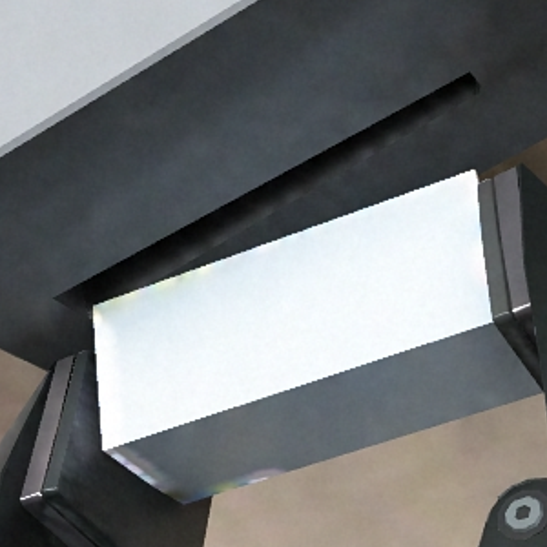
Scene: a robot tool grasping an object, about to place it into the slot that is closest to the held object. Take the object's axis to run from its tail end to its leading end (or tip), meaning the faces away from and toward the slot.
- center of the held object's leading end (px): x=276, y=241
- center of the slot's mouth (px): x=262, y=196
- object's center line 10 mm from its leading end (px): x=283, y=319
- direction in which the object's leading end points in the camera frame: [-0.12, -0.85, 0.51]
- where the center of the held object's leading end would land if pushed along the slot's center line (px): x=263, y=204
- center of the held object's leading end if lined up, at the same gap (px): x=275, y=233
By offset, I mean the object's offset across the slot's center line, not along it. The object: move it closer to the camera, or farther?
Closer
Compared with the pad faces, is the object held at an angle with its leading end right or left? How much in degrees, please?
1.2 degrees right
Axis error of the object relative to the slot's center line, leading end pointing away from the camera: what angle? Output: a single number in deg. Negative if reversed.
2.1
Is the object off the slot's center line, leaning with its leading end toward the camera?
no
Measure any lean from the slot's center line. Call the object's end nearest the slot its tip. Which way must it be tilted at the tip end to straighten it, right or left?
left
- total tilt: 11.4 degrees
